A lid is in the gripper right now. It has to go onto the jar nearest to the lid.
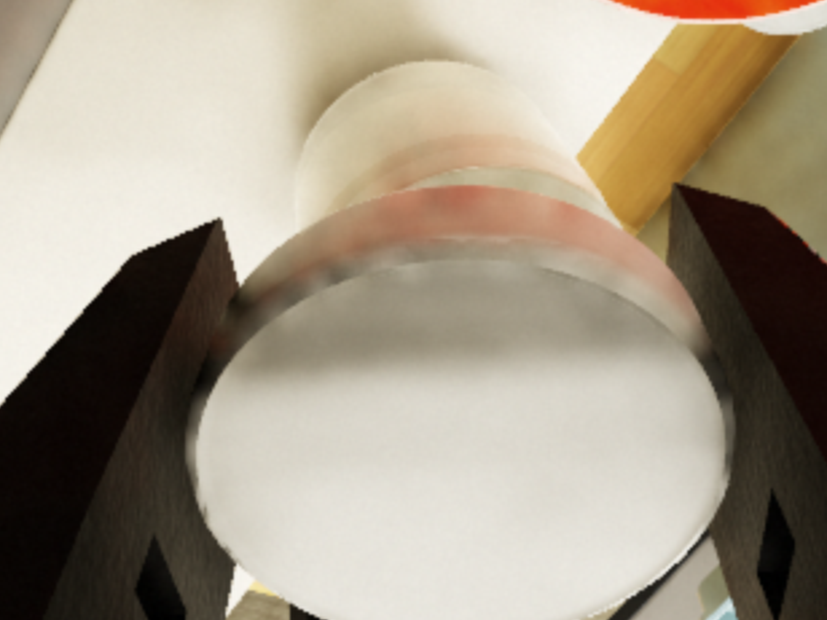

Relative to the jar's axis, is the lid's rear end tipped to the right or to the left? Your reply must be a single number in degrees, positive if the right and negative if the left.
-10

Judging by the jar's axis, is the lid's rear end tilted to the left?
yes

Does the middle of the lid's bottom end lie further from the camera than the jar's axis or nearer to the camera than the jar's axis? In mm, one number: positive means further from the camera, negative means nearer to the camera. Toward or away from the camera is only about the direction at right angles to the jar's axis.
-7

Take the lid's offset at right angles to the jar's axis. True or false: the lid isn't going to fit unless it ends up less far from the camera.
False
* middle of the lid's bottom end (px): (459, 399)
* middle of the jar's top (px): (477, 319)
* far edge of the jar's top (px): (514, 437)
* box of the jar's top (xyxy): [304, 166, 635, 448]
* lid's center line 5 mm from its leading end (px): (461, 441)
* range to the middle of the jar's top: 9.5 cm
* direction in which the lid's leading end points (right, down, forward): [-0.02, -0.44, 0.90]
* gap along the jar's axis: 18 mm
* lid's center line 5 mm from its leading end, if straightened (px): (471, 440)
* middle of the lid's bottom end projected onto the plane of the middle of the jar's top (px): (426, 284)
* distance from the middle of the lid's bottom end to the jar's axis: 8 mm
